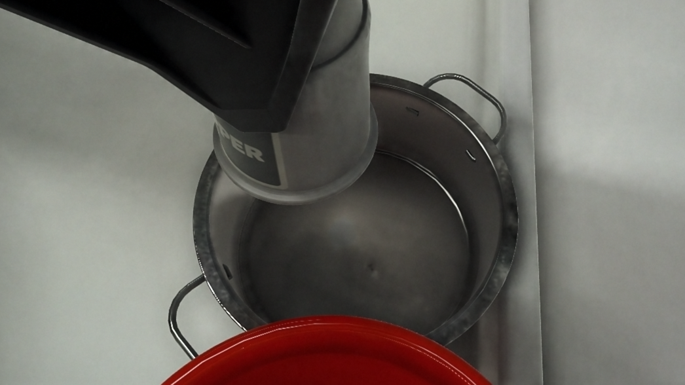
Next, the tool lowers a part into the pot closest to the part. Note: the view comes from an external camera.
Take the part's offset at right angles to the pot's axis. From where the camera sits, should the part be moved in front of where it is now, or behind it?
in front

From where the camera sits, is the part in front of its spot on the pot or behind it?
behind

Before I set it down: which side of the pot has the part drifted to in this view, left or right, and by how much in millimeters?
Left, 16 millimeters

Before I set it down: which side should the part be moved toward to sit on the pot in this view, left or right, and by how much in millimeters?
Right, 16 millimeters

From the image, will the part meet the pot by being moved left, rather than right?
No
